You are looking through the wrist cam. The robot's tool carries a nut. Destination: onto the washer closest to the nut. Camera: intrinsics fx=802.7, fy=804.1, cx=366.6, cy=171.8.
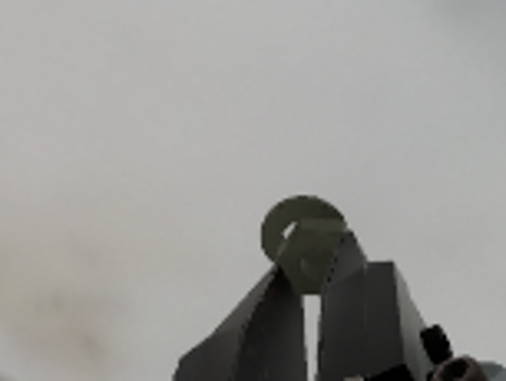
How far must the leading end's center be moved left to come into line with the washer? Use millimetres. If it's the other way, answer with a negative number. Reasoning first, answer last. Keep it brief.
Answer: Leading end at (319, 249), washer at (304, 239)
Gap along the axis ≈ 3.0 mm
Pushed straight on, it lands at (320, 241)
Its miss has a component of 16.0 px right
Scale that way ≈ 5.08 px/mm
Offset = 16.0 / 5.08 = 3.1 mm
Final answer: 3.1
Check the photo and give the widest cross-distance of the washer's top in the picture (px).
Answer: 88
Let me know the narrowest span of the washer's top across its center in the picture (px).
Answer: 75
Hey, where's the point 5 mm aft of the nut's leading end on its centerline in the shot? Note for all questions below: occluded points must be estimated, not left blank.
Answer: (319, 262)
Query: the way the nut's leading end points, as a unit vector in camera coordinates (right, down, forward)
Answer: [-0.03, -0.38, 0.92]
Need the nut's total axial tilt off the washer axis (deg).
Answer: 5
